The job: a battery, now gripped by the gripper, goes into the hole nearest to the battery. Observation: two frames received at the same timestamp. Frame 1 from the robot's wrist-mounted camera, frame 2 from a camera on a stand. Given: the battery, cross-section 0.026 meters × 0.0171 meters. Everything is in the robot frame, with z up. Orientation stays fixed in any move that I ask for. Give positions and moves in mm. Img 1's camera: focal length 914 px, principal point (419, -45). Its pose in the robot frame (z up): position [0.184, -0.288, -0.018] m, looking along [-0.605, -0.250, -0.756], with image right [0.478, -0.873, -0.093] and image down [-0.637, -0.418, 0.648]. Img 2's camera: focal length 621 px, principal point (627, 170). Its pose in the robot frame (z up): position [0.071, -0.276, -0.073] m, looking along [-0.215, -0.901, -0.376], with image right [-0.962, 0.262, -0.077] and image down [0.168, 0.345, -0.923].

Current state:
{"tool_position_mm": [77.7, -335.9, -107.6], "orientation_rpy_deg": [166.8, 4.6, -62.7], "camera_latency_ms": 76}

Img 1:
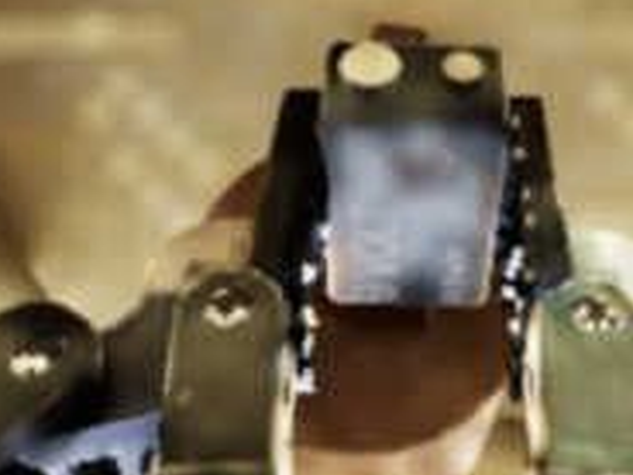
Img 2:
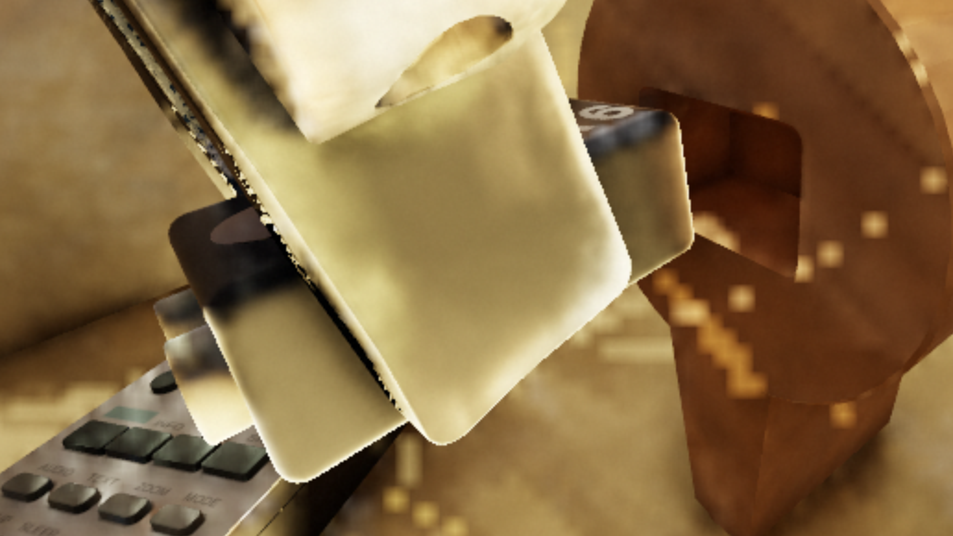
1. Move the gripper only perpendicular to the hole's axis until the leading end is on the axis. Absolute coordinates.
[74.8, -328.8, -109.6]

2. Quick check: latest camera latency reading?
76 ms
